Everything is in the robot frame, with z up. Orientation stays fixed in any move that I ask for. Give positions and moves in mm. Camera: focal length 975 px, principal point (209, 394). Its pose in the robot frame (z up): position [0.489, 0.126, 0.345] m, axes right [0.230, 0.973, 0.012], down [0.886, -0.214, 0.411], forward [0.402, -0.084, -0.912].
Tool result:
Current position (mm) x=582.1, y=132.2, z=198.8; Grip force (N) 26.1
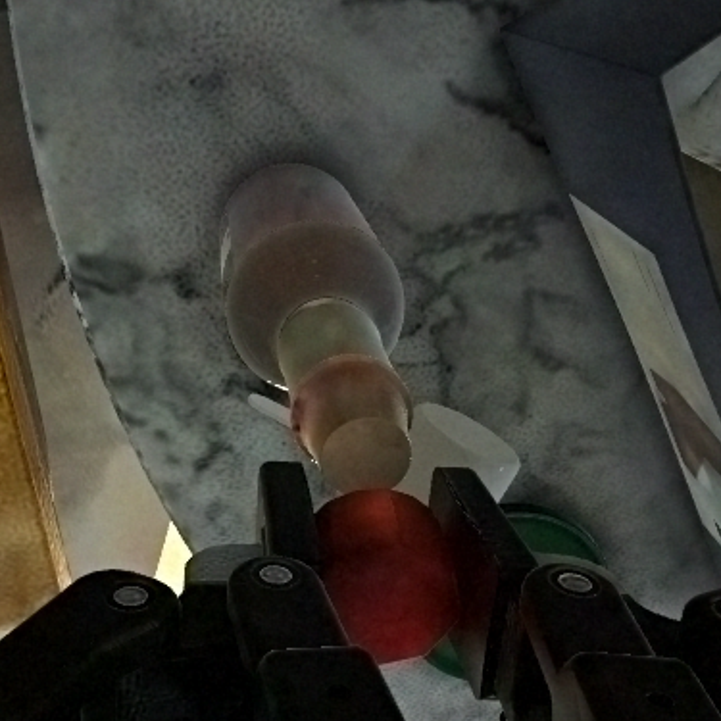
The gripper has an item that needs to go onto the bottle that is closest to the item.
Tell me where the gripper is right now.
x=582.1, y=132.2, z=198.8
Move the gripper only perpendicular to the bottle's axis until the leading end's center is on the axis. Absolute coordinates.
x=583.7, y=136.5, z=198.8
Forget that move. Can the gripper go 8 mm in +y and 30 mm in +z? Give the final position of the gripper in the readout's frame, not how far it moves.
x=582.1, y=140.2, z=228.8
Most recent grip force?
26.1 N
